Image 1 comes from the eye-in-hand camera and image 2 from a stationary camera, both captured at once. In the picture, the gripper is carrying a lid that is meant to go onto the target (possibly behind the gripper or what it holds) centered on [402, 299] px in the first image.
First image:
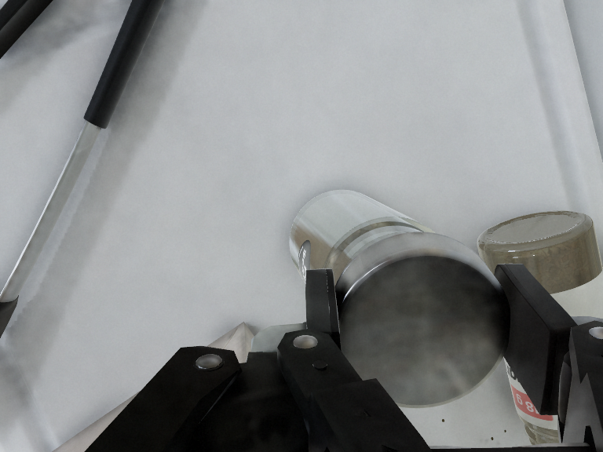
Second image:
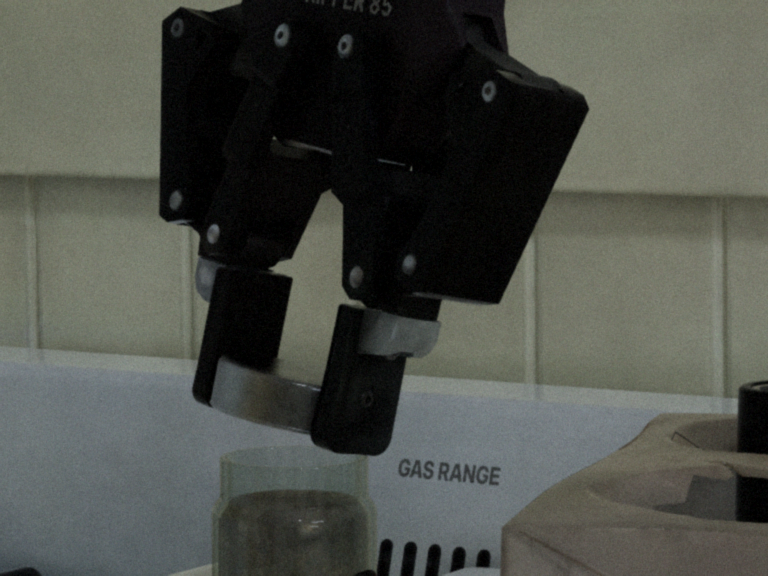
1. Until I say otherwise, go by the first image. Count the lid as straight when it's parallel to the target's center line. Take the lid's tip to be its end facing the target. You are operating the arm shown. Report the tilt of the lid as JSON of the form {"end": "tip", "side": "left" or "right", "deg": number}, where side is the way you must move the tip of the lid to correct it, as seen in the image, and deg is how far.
{"end": "tip", "side": "left", "deg": 7}
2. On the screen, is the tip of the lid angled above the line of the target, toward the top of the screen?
Yes
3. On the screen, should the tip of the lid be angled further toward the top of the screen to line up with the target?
No
